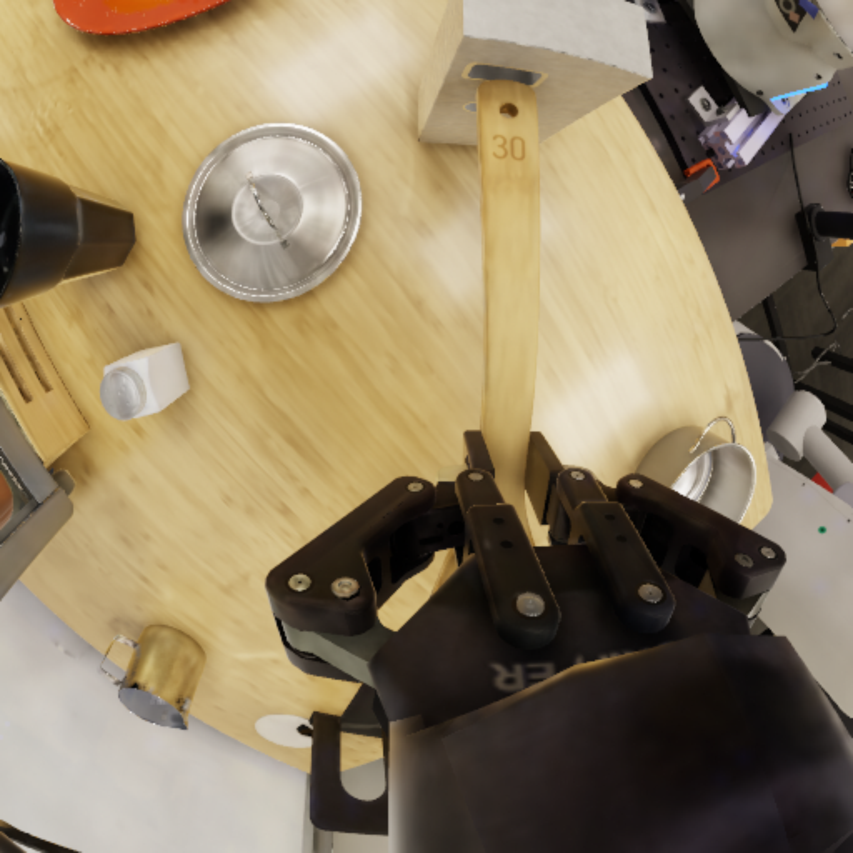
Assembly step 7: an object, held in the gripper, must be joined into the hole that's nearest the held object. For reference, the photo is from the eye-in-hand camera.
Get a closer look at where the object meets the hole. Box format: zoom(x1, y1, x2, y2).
zoom(380, 0, 640, 260)
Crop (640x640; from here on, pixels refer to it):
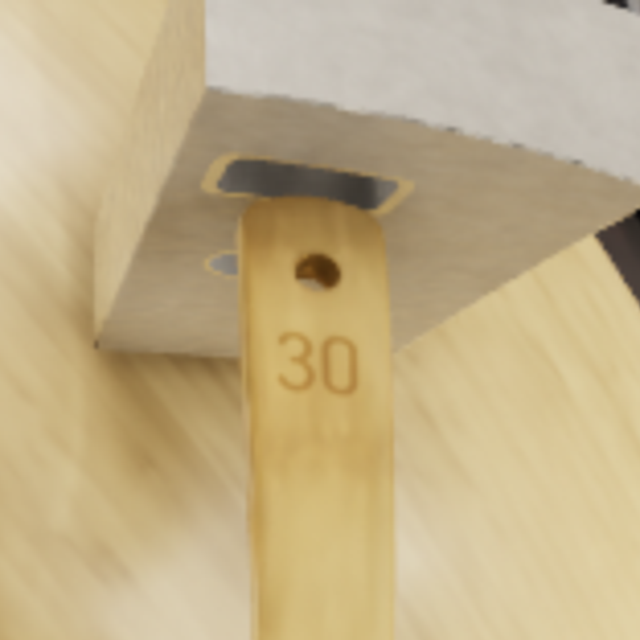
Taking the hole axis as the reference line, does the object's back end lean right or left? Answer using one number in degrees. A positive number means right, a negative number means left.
1.1
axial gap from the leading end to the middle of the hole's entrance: 2.5 mm
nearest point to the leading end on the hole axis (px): (307, 196)
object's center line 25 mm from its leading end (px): (313, 324)
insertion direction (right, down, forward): [0.00, -0.93, -0.36]
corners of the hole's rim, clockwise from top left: (232, 156), (404, 182), (373, 212), (212, 190)
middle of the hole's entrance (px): (307, 184)
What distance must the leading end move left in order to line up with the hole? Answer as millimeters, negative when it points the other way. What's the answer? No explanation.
0.0
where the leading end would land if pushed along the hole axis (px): (307, 193)
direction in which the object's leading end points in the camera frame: [0.01, -0.98, -0.22]
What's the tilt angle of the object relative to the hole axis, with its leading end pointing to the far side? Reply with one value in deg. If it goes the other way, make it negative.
8.4
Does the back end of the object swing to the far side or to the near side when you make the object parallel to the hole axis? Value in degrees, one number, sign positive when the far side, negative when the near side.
8.4
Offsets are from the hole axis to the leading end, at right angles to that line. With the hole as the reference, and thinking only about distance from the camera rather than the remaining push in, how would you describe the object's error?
Further from the camera than the target
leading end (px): (308, 205)
